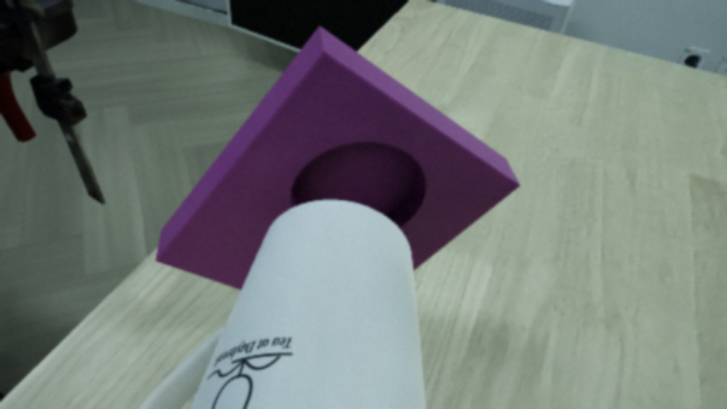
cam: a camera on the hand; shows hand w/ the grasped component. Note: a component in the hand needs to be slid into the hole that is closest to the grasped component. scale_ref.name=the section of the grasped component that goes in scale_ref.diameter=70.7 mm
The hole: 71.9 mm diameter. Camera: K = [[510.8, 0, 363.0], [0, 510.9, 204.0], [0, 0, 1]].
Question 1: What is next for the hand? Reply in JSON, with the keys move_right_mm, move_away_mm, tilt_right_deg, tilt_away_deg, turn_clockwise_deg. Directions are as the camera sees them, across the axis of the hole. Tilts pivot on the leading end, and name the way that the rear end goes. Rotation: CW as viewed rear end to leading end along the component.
{"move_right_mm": 14.4, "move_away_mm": 3.0, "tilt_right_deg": 13, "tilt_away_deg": 5, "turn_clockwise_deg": 0}
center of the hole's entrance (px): (359, 196)
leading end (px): (339, 252)
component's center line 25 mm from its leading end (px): (331, 294)
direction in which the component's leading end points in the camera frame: [0.09, -0.65, 0.76]
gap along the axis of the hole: 38.4 mm
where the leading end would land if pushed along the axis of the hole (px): (331, 196)
